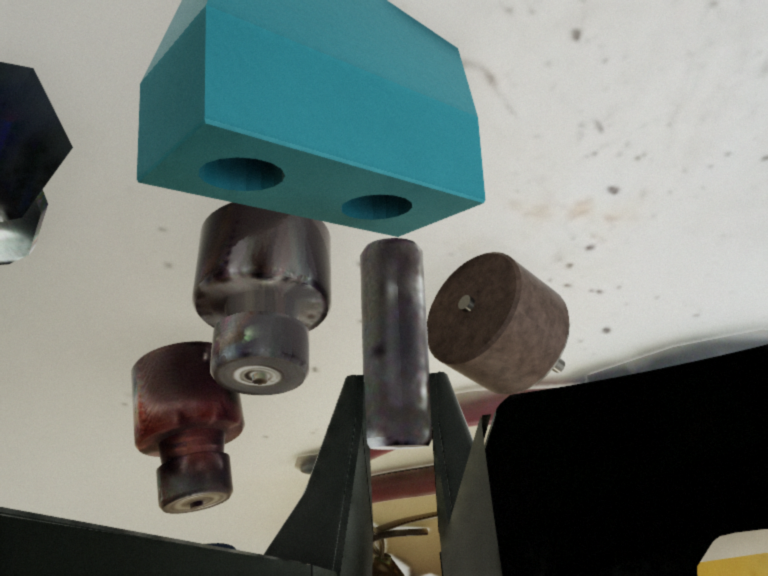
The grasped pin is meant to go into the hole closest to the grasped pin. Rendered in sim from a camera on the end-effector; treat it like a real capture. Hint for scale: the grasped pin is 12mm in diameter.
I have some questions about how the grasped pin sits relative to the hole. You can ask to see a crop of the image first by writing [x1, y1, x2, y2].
[200, 120, 620, 540]
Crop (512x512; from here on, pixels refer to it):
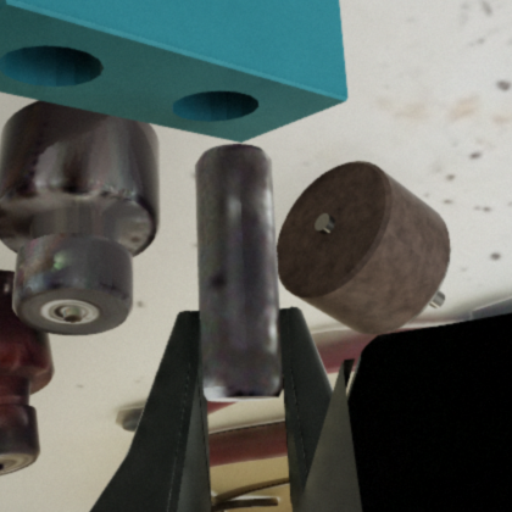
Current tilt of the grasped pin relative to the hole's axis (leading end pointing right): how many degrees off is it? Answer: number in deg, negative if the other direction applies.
1
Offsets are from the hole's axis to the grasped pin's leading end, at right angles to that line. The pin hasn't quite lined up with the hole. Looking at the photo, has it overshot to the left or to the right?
It has overshot to the right.
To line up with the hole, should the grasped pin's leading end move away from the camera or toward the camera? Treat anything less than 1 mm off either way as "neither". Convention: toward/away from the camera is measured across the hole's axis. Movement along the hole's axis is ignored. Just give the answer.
neither
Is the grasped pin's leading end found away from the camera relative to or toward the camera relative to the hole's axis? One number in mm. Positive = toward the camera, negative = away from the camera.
0
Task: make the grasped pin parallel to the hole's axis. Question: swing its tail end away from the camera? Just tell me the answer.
Yes
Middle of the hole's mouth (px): (215, 107)
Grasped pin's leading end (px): (233, 155)
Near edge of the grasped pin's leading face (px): (233, 141)
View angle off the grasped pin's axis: 69°
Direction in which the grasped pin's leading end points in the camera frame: [-0.04, -0.95, 0.31]
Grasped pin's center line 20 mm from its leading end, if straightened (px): (240, 281)
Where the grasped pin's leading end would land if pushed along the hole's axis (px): (230, 107)
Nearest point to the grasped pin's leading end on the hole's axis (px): (217, 155)
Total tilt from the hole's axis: 5°
